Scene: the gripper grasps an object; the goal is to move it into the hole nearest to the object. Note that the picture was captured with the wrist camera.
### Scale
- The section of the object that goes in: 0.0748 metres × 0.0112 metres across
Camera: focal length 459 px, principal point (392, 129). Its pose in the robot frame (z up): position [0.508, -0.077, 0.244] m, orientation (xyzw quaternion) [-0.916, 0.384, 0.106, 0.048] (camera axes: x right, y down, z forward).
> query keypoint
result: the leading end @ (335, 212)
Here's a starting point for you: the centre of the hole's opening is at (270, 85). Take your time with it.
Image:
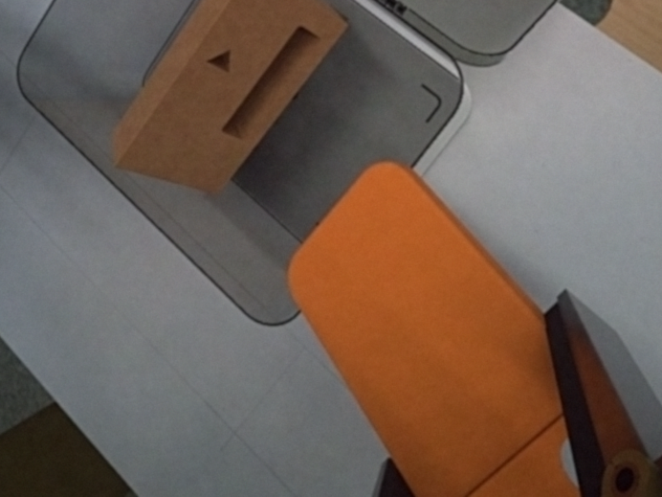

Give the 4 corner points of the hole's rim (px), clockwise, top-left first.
(299, 24), (321, 38), (243, 140), (220, 131)
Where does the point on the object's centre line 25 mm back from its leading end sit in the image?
(369, 258)
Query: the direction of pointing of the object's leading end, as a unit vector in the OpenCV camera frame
[-0.60, -0.65, 0.46]
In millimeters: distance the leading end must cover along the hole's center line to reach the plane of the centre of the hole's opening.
106.8 mm
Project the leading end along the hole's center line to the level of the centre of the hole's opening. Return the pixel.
(270, 85)
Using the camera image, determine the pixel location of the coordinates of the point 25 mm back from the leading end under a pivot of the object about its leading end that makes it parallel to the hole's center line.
(357, 257)
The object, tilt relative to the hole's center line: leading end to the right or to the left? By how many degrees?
9° left
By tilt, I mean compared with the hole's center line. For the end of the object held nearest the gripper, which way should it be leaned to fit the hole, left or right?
left
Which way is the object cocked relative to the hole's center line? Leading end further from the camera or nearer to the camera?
nearer
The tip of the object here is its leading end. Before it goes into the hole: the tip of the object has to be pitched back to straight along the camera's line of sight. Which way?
Away from the lens
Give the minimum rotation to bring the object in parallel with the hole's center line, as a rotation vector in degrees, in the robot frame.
[-17, -1, -1]
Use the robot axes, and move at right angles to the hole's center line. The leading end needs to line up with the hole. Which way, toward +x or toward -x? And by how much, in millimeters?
0.4 mm -x
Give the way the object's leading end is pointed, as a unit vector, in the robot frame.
[-0.02, 0.95, -0.31]
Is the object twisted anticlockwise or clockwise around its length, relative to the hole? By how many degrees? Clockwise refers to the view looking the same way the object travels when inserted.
1° anticlockwise
